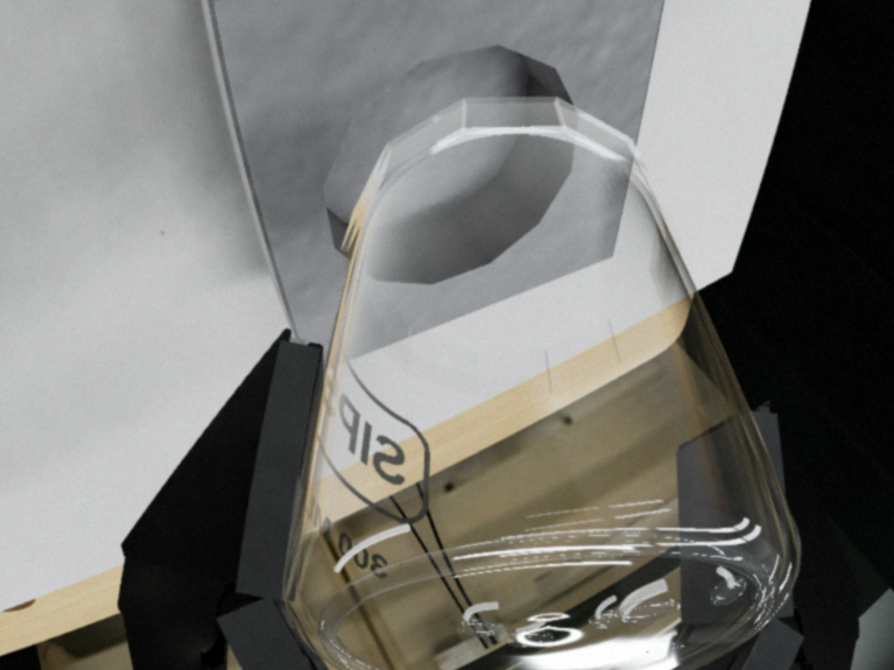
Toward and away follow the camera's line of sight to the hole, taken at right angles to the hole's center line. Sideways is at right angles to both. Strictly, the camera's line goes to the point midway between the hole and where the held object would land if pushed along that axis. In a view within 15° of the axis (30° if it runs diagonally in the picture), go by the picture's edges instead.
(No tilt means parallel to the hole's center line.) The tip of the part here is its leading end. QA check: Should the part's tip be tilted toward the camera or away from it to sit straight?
The tip should be tilted 22.5° toward the camera.
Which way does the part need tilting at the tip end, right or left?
Left
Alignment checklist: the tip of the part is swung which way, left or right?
right
